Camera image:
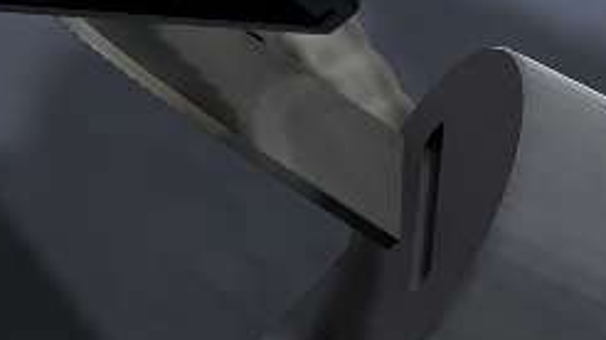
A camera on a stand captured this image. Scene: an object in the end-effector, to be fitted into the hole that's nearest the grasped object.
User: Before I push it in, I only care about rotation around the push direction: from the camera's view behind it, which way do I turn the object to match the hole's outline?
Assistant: Clockwise

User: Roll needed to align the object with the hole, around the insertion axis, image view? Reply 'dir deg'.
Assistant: cw 13.0

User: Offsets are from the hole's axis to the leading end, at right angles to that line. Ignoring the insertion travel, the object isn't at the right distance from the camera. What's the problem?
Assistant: It's too far from the camera.

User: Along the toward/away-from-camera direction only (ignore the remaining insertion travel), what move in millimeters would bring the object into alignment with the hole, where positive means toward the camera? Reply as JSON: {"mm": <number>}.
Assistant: {"mm": 4.9}

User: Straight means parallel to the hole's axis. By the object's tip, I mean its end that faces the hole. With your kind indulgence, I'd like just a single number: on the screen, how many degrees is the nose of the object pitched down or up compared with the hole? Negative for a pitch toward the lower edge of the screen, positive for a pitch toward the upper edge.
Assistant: -4.0°

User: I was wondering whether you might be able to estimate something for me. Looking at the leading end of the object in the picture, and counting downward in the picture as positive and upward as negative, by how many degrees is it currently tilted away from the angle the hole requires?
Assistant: +4.0°

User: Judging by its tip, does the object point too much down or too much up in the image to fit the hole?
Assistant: down
